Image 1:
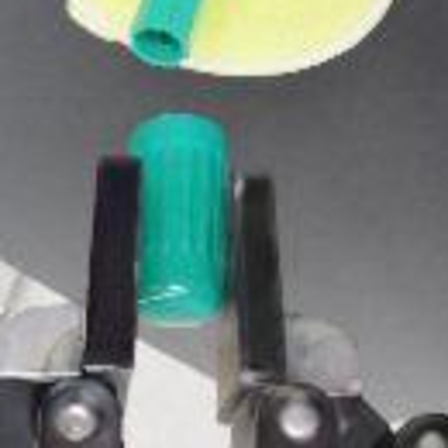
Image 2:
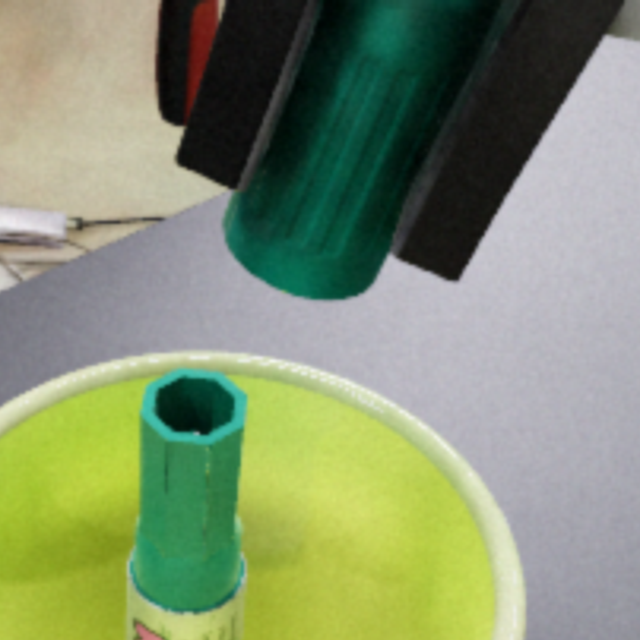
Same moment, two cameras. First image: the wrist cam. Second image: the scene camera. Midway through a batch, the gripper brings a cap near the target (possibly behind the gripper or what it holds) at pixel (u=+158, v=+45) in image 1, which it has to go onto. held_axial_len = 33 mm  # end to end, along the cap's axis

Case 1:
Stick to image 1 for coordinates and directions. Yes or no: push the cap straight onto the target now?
No. Tilt the cap's tail end 13° left and 3° away from the camera, pivoting on its leading end. Move the cap 9 mm left and 4 mm away from the camera. Then slide it straight on.
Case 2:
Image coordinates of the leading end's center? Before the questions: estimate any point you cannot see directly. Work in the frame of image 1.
(178, 142)
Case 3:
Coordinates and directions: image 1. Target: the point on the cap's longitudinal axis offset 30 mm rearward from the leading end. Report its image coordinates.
(175, 298)
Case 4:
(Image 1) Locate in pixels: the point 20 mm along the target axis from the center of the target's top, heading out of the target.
(130, 125)
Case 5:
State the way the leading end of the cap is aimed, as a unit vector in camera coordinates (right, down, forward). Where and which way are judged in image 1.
[0.04, -0.77, 0.63]
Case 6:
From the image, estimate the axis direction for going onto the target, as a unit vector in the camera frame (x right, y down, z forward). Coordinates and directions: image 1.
[0.28, -0.75, 0.60]
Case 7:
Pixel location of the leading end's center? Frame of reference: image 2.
(300, 243)
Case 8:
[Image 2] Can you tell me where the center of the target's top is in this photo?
(194, 405)
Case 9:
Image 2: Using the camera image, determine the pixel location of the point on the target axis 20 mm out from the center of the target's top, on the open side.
(200, 268)
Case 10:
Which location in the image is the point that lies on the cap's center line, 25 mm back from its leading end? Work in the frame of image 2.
(394, 25)
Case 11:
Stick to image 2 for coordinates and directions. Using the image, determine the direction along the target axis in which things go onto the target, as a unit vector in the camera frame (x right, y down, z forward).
[-0.02, 0.62, 0.79]
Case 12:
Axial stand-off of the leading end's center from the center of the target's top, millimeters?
23 mm
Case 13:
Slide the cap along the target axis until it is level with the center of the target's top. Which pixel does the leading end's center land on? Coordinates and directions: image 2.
(280, 404)
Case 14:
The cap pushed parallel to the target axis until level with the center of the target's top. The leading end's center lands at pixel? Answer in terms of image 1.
(207, 46)
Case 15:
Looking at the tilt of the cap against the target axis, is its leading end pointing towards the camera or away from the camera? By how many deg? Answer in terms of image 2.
away, 2°
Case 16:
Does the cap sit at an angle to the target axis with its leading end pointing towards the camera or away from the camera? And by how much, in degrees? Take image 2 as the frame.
away, 2°
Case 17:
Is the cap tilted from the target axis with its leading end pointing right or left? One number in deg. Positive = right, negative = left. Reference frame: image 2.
-14
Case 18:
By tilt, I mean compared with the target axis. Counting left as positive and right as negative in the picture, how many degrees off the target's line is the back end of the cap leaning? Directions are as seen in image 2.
-14°
